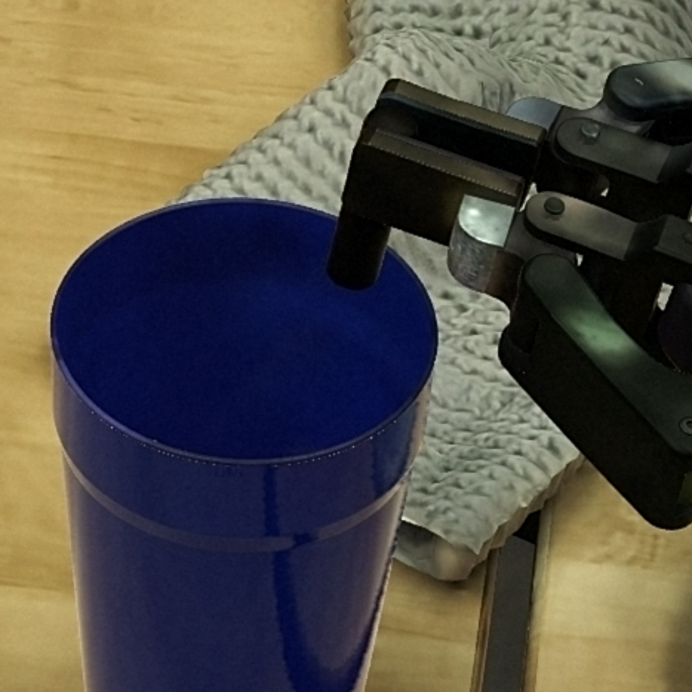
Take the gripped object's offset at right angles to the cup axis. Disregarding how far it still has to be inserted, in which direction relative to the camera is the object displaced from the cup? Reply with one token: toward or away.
away

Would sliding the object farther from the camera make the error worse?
Yes

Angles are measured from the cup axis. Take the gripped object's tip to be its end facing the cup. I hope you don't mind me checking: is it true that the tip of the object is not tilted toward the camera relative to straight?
Yes

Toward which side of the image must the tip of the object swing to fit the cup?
Right

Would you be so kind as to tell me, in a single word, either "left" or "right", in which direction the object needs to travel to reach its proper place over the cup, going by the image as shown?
left
